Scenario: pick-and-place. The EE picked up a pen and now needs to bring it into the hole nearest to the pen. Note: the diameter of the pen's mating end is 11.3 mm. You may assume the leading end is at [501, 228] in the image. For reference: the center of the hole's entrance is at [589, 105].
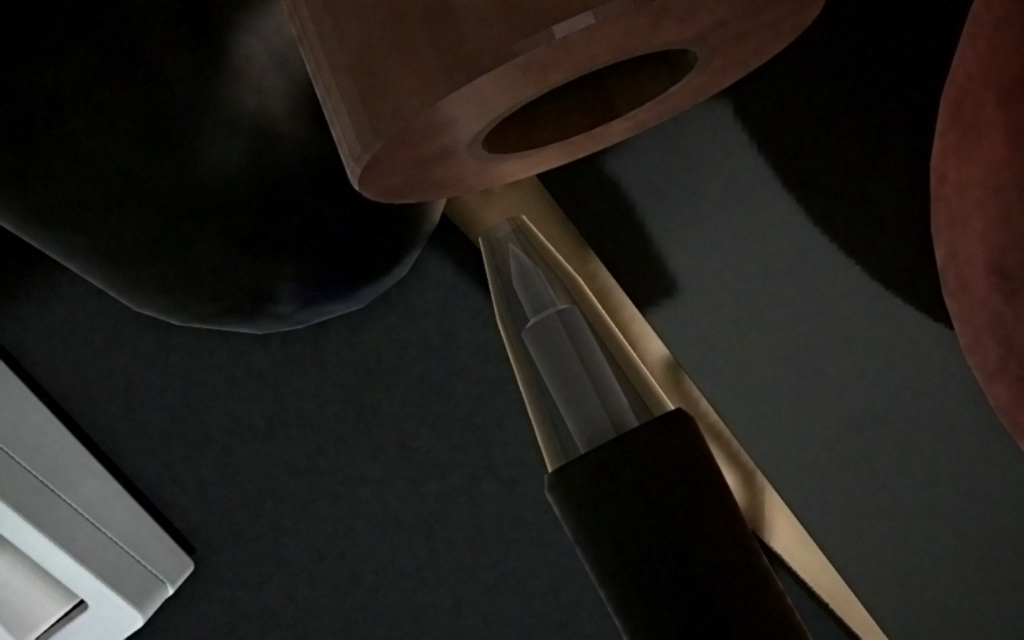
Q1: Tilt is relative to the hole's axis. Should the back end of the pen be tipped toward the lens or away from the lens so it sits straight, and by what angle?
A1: Away from the lens, 6°
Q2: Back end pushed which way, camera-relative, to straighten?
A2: Away from the camera.
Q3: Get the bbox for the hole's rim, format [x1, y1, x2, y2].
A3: [481, 48, 698, 154]
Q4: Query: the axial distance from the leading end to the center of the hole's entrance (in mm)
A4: 4.9 mm
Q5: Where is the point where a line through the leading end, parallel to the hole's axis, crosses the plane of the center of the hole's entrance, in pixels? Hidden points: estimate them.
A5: [477, 165]
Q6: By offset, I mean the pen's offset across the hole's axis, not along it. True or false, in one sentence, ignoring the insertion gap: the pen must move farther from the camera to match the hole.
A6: False, it must not move farther from the camera.
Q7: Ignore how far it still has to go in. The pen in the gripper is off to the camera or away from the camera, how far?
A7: Away from the camera, 4.0 mm.
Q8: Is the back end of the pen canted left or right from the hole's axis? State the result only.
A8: right
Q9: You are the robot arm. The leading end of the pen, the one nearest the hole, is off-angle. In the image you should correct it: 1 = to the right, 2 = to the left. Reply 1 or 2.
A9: 1
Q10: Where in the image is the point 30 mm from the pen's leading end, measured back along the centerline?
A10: [703, 620]
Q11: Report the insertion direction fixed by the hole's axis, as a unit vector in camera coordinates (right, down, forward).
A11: [-0.36, -0.93, 0.07]
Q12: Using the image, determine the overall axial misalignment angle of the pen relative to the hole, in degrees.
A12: 9°
